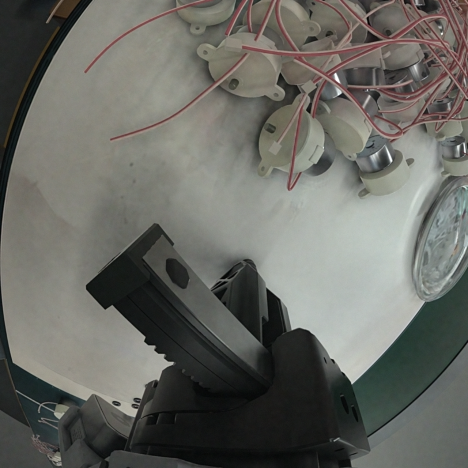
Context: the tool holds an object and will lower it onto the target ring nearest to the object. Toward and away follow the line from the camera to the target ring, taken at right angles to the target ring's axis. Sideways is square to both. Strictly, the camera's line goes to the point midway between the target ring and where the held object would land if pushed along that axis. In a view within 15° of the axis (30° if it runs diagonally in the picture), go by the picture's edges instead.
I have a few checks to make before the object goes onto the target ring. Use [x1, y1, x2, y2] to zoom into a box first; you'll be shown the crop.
[200, 210, 300, 310]
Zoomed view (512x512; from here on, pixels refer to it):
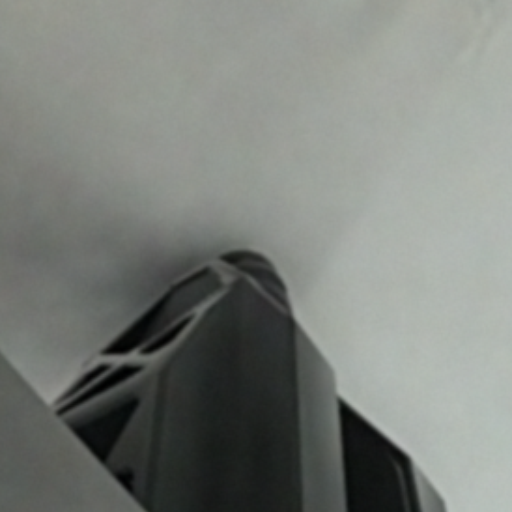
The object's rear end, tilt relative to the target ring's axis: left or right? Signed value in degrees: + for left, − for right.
14
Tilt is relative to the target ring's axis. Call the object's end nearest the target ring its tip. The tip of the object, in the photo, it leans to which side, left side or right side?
right
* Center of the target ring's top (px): [248, 304]
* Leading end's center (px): [251, 312]
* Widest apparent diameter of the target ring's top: 84 px
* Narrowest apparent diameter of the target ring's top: 71 px
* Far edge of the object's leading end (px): [264, 345]
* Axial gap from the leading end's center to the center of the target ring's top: 1.7 mm
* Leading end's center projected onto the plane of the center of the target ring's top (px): [248, 305]
